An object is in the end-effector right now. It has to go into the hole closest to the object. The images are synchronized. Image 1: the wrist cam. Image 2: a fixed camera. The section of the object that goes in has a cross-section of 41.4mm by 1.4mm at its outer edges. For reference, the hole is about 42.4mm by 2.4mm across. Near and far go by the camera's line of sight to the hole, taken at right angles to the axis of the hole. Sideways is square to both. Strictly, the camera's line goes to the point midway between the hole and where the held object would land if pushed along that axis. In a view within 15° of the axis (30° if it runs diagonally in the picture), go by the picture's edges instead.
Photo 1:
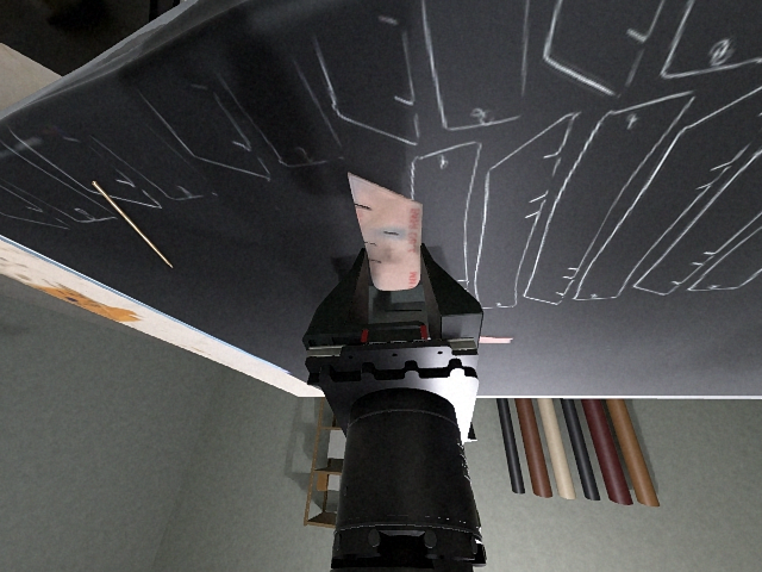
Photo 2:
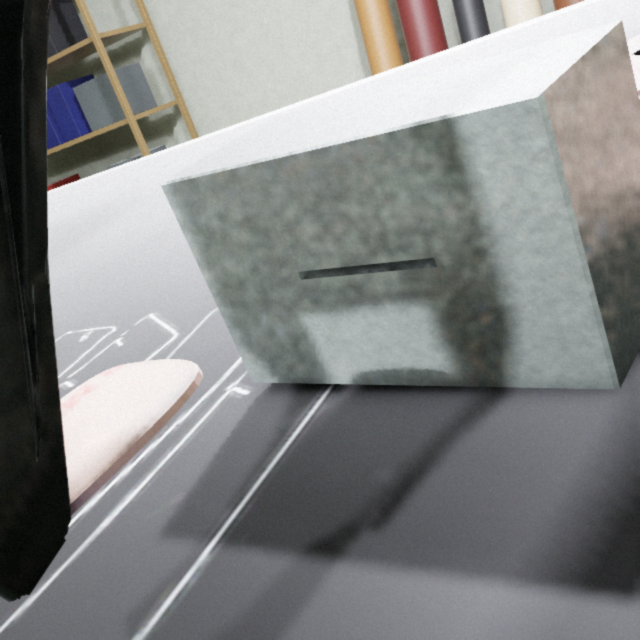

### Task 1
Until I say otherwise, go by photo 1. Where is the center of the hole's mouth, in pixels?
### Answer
(402, 310)
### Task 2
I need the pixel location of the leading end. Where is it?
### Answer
(398, 289)
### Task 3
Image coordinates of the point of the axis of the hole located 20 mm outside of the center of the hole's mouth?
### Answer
(400, 301)
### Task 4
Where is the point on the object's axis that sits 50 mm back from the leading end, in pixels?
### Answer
(389, 247)
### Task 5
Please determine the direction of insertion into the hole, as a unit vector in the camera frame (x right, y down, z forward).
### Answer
[0.18, 0.57, 0.81]
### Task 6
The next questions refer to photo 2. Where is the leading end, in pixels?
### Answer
(154, 363)
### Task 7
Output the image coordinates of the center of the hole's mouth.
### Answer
(362, 269)
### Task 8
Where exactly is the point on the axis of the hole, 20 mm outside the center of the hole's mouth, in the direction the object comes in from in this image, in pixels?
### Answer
(319, 309)
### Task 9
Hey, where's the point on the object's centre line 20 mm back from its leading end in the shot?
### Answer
(81, 433)
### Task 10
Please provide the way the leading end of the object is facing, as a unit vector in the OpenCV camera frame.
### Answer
[0.50, -0.58, 0.64]
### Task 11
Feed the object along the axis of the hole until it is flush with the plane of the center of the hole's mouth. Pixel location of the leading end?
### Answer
(332, 219)
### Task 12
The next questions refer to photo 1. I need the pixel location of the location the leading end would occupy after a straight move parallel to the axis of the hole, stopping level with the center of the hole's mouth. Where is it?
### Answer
(405, 321)
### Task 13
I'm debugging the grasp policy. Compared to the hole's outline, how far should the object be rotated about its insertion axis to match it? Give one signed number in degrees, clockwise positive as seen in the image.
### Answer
4°
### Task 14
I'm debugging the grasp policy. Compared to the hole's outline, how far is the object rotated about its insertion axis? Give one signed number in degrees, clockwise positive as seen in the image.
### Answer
-4°
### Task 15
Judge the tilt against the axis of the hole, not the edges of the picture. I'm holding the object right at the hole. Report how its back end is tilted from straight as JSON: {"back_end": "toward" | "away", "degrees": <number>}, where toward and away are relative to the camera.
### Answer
{"back_end": "away", "degrees": 5}
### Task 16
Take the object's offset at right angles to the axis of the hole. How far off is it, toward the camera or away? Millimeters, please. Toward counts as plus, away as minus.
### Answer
+14.5 mm
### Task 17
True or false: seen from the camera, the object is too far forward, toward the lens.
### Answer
True
